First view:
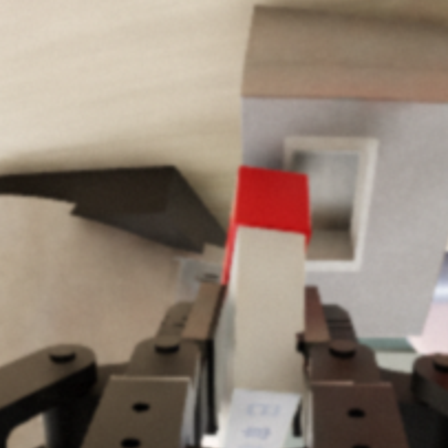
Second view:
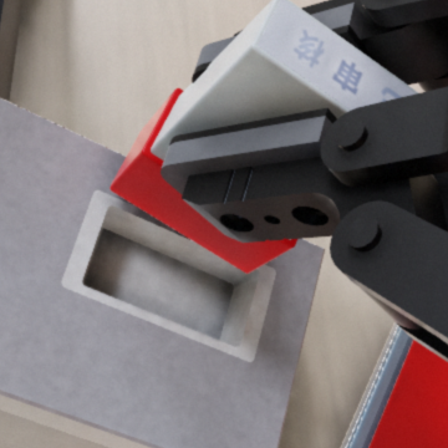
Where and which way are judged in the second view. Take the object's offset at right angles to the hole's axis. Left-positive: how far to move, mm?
2.9 mm
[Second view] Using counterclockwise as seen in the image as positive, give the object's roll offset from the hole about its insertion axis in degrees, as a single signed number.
-9
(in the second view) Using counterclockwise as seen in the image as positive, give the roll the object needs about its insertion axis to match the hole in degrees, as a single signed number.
9
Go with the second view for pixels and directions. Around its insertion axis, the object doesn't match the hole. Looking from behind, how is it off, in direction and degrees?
Clockwise by 9°
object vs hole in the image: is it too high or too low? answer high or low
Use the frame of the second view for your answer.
high
